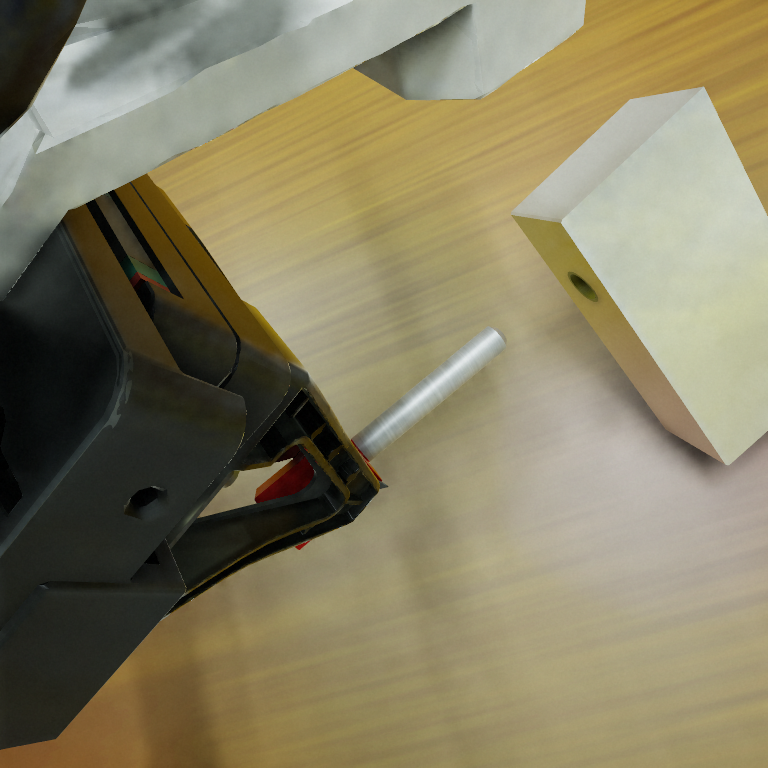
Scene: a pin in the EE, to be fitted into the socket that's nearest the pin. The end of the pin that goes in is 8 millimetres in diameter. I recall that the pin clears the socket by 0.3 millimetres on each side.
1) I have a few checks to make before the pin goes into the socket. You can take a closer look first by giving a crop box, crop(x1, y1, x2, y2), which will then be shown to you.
crop(400, 200, 670, 470)
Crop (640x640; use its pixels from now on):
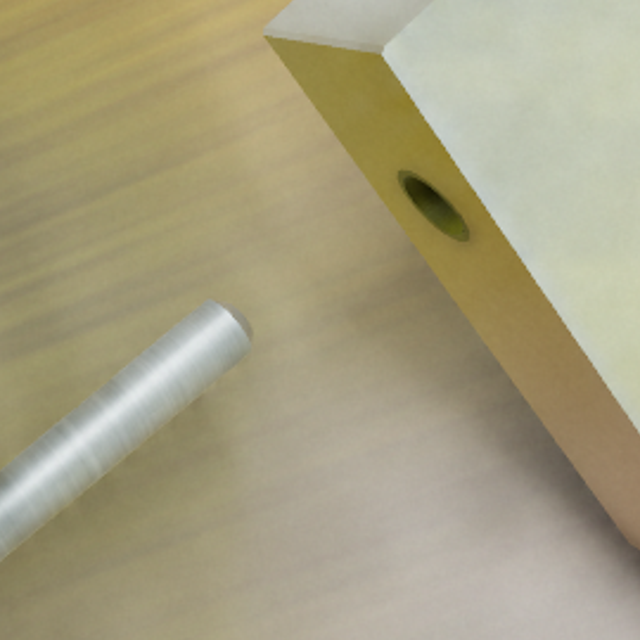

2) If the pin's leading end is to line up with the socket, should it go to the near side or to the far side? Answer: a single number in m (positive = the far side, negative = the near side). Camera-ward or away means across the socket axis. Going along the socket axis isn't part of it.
-0.0096

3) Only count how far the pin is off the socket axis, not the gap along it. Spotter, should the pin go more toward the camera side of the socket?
Yes

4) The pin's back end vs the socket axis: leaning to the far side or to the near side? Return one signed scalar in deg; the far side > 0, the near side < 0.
-8

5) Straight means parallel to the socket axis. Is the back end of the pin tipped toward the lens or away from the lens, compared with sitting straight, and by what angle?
Toward the lens, 8°

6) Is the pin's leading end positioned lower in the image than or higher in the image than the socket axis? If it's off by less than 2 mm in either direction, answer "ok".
higher

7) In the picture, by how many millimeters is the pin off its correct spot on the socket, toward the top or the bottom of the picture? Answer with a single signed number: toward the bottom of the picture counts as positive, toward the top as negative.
-5.6 mm

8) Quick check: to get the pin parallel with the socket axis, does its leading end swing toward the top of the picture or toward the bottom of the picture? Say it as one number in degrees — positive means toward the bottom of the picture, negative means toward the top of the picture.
-3

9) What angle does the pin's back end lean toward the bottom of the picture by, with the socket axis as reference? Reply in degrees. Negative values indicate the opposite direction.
-3
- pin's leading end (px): [238, 318]
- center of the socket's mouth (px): [433, 206]
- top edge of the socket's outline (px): [404, 177]
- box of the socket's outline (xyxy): [403, 176, 463, 235]
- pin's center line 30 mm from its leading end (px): [39, 483]
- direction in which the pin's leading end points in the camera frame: [0.77, -0.63, 0.08]
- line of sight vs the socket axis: 73 deg
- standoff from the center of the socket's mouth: 0.0219 m
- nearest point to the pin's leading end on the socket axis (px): [282, 345]
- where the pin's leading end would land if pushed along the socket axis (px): [379, 187]
